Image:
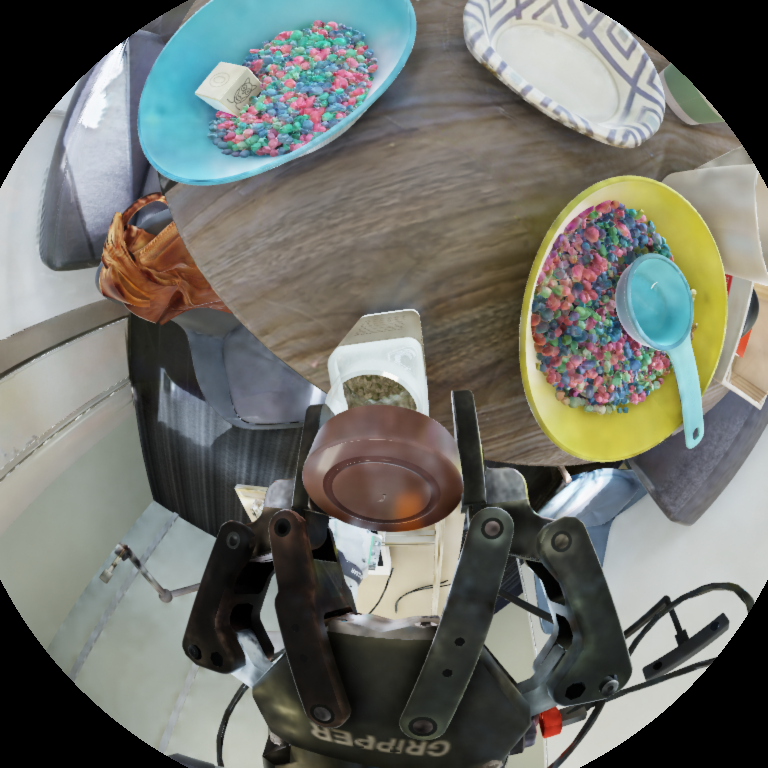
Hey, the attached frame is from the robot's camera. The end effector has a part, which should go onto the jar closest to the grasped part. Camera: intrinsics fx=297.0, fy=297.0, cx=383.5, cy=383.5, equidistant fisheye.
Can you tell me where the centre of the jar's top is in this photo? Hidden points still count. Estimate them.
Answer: (372, 415)

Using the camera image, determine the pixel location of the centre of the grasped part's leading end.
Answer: (385, 462)

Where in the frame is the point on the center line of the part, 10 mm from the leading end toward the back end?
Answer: (381, 488)

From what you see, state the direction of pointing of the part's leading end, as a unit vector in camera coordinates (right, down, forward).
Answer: [0.10, -0.55, 0.83]

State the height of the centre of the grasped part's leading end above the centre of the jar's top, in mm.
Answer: 28.1 mm

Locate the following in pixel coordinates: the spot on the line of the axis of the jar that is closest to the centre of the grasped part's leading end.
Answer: (360, 463)

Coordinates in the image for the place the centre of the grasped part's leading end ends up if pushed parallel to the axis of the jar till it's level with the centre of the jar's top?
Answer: (392, 414)

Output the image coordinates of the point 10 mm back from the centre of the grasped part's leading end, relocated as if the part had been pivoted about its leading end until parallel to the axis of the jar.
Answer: (381, 485)

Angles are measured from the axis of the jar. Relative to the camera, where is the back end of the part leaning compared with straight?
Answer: Away from the camera

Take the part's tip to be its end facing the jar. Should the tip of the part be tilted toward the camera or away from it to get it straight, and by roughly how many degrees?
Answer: Away from the camera, 8.3°

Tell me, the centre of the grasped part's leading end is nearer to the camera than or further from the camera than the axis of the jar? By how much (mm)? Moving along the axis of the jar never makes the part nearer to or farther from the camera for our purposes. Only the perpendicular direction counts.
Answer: nearer, 2.4 mm

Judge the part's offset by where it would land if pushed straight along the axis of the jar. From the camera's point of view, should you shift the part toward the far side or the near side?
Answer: The far side
